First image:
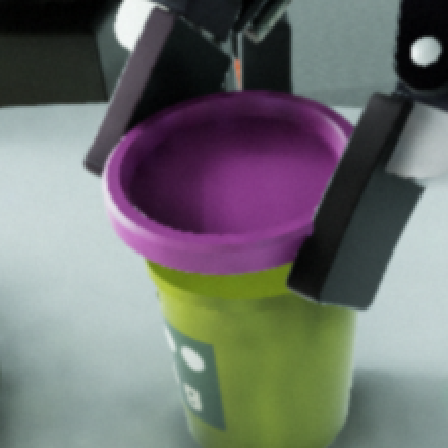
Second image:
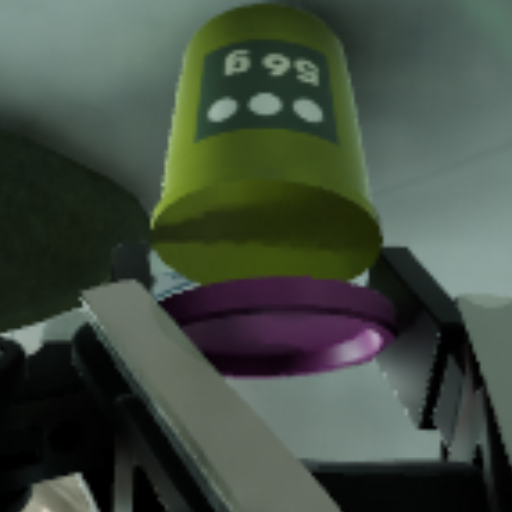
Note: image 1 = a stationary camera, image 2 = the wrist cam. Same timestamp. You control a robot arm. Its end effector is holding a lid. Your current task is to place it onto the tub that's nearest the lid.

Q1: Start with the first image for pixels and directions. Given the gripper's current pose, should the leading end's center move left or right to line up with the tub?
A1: Right
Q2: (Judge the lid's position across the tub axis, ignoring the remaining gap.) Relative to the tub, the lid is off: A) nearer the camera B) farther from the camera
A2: A
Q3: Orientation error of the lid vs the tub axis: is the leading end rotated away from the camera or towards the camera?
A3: Away
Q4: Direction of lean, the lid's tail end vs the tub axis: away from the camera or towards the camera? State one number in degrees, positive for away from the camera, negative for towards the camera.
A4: -9
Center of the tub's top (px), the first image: (256, 230)
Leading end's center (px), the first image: (237, 184)
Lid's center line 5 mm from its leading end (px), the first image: (234, 163)
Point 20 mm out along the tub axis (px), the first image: (247, 142)
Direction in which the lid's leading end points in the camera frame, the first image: [0.06, 0.82, 0.58]
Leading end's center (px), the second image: (266, 319)
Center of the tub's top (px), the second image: (264, 245)
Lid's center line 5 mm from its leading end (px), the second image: (267, 343)
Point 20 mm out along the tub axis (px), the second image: (260, 335)
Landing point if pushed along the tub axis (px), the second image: (268, 259)
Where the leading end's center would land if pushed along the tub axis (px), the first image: (244, 245)
